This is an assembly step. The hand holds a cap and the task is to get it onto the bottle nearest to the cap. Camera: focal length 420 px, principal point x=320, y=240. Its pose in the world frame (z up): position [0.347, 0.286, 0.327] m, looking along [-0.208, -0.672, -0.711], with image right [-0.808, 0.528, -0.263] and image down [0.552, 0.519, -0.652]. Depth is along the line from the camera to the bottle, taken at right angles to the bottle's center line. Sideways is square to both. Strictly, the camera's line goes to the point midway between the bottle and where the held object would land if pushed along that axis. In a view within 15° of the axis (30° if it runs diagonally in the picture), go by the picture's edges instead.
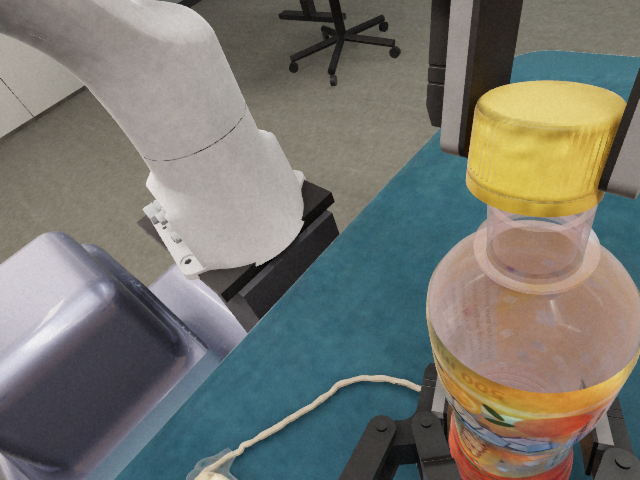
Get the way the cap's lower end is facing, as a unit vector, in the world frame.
[0.23, 0.07, -0.97]

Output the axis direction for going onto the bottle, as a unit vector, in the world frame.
[0.00, 0.00, -1.00]

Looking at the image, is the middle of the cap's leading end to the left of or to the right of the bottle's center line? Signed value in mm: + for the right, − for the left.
-2

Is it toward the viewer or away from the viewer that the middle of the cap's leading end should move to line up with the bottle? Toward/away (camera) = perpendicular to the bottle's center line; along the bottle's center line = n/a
away

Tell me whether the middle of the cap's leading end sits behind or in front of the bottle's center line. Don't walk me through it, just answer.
in front

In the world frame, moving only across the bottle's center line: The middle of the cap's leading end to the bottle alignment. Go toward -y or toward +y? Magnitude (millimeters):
1 mm +y

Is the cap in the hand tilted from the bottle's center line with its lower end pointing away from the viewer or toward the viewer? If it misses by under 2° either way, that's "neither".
toward

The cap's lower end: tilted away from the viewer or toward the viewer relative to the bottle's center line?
toward

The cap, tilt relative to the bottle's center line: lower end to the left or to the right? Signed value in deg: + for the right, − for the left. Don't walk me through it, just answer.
-4

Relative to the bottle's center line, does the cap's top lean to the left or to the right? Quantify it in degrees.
4° right

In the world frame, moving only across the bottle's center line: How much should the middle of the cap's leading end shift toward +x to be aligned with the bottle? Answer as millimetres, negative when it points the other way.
-3
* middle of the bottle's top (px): x=540, y=195
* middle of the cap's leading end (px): x=531, y=182
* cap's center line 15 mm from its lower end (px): x=544, y=123
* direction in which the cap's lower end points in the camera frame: [0.11, 0.80, 0.59]
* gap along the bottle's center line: 6 mm
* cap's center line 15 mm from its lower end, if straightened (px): x=537, y=131
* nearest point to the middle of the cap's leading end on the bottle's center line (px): x=543, y=177
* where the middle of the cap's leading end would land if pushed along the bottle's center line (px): x=529, y=199
